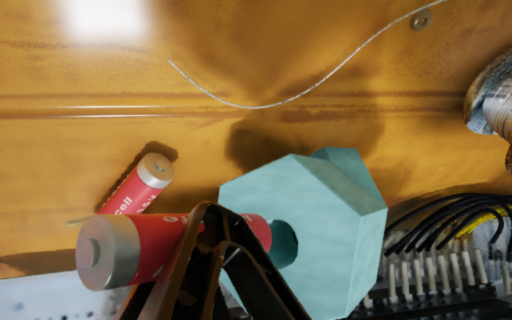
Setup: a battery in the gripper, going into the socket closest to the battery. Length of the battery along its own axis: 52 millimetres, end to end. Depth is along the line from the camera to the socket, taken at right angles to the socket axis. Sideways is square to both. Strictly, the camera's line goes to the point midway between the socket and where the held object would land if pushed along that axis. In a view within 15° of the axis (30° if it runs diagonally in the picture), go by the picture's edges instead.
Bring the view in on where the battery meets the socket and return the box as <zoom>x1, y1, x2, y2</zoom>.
<zoom>80, 20, 380, 320</zoom>
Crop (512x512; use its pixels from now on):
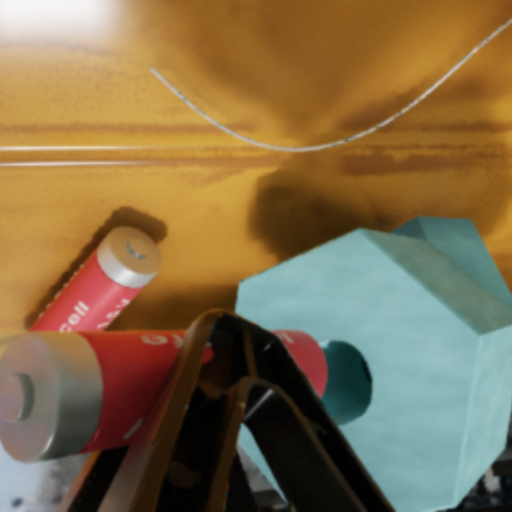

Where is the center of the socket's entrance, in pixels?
(334, 381)

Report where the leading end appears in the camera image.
(297, 370)

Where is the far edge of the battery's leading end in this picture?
(267, 379)

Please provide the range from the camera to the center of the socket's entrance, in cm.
11.8 cm

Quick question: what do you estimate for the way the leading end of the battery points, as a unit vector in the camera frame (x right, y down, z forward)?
[0.60, 0.12, 0.79]

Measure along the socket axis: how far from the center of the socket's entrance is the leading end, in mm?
12 mm

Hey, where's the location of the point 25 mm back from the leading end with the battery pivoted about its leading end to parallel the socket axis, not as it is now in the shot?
(208, 393)

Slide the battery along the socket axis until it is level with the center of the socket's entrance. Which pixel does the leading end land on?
(328, 362)

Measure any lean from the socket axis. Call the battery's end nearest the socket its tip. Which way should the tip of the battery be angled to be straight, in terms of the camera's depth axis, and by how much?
Away from the camera, 6°

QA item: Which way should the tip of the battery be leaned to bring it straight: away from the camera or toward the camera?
The tip should be leaned 6° away from the camera.

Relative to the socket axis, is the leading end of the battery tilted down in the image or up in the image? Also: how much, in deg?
6° down

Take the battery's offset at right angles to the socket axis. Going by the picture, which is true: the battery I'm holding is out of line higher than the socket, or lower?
higher
